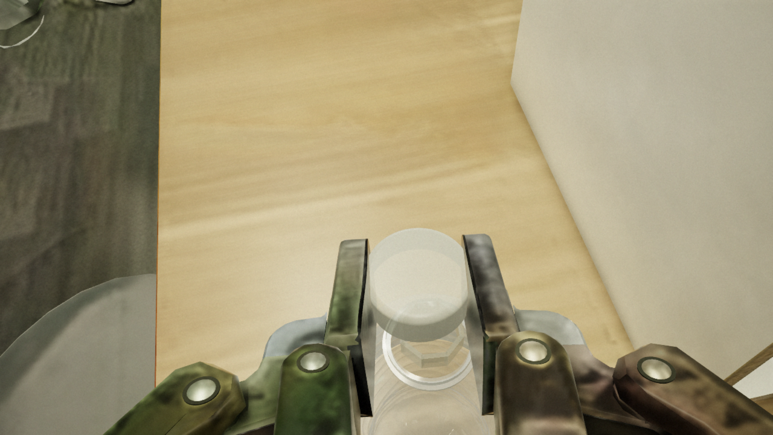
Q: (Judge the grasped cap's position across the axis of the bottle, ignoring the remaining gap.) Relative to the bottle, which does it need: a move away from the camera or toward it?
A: away

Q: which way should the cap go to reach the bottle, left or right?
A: right

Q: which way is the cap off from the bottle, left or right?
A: left
